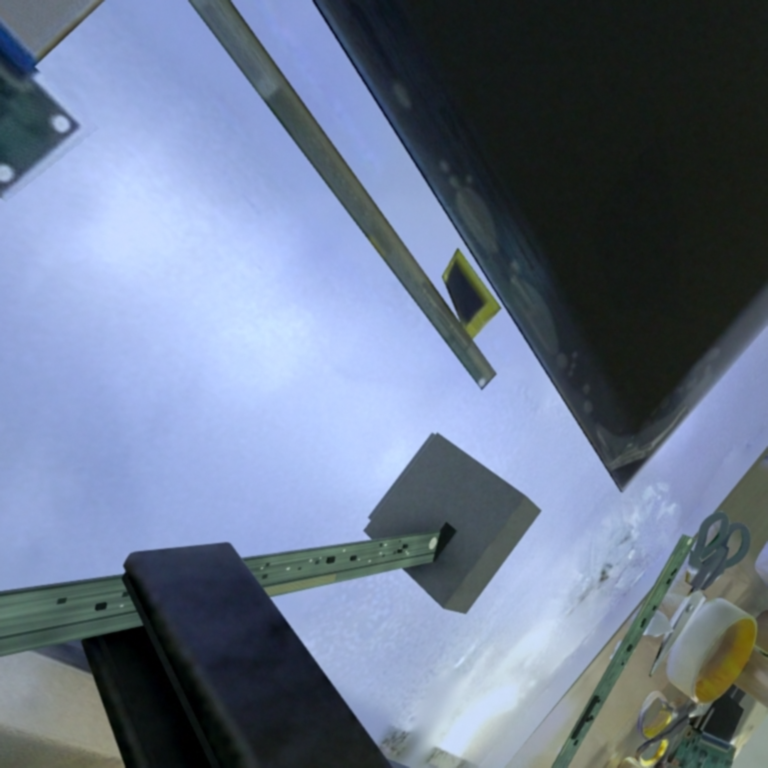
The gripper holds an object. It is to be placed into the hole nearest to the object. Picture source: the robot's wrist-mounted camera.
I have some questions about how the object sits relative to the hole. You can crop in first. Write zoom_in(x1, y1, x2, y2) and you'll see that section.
zoom_in(370, 470, 500, 600)
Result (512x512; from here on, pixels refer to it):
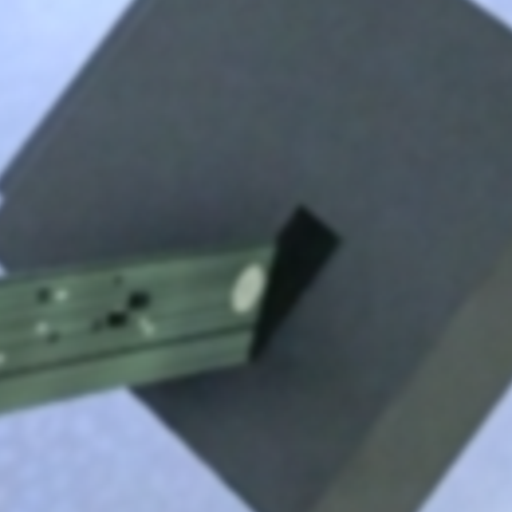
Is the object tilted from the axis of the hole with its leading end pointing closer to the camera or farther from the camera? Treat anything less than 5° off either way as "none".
none
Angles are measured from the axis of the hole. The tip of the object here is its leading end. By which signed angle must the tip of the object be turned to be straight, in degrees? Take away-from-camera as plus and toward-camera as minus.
+2°
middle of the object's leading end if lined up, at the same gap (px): [255, 283]
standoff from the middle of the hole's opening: 3.8 mm
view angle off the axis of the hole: 24°
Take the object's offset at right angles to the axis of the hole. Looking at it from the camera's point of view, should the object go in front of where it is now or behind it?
behind
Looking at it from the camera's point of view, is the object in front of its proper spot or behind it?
front
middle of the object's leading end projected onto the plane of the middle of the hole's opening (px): [271, 305]
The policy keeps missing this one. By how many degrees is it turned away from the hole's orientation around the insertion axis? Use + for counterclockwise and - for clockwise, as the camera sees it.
16°
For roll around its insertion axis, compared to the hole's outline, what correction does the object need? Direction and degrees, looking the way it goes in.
Clockwise 16°
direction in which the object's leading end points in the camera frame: [0.59, 0.13, 0.80]
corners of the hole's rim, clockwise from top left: [300, 203], [343, 238], [239, 378], [198, 340]
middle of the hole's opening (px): [270, 289]
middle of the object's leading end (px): [257, 299]
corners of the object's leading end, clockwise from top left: [268, 237], [276, 241], [245, 361], [237, 357]
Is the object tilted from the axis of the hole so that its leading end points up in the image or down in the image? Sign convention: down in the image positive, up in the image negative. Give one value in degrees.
-17
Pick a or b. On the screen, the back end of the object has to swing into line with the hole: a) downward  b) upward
b
